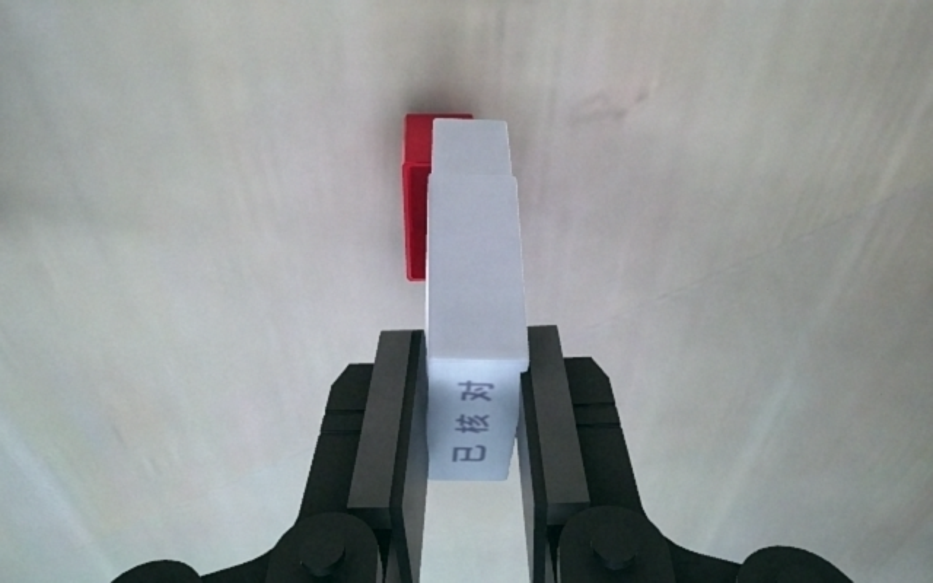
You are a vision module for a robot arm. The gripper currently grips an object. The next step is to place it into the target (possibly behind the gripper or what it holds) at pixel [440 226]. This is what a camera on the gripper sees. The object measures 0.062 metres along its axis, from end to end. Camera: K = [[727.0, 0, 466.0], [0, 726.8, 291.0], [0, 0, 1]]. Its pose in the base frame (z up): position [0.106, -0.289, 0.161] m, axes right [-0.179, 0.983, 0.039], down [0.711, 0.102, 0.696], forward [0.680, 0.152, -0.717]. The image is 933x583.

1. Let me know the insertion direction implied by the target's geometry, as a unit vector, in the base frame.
[0.00, 0.00, -1.00]
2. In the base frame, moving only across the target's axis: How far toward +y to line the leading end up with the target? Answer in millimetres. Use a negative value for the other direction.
-3
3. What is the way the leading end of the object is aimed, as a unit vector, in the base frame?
[-0.02, 0.02, -1.00]
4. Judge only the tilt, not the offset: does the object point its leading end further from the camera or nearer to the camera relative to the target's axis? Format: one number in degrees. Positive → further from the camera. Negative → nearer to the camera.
-1
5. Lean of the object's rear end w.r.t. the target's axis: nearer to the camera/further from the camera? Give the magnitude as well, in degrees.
further, 1°
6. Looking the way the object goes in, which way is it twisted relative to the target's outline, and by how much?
Clockwise, 2°
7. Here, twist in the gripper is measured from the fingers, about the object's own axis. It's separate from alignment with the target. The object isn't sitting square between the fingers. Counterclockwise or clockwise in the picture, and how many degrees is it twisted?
Clockwise, 6°
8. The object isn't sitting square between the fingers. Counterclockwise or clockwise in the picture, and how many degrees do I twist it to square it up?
Counterclockwise, 6°
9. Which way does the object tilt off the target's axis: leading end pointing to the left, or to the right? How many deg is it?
right, 1°
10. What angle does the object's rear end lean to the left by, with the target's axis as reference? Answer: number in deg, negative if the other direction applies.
1
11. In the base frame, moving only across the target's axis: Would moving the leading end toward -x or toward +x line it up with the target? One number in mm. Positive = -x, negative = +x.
-18
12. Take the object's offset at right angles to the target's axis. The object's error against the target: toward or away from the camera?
Toward
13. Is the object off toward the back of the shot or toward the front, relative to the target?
Toward the front
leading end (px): (465, 188)
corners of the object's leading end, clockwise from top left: (433, 117), (507, 120), (493, 247), (429, 246)
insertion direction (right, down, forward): [-0.04, -0.70, 0.72]
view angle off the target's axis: 39°
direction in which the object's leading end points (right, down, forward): [-0.02, -0.71, 0.70]
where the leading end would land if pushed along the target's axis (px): (464, 164)
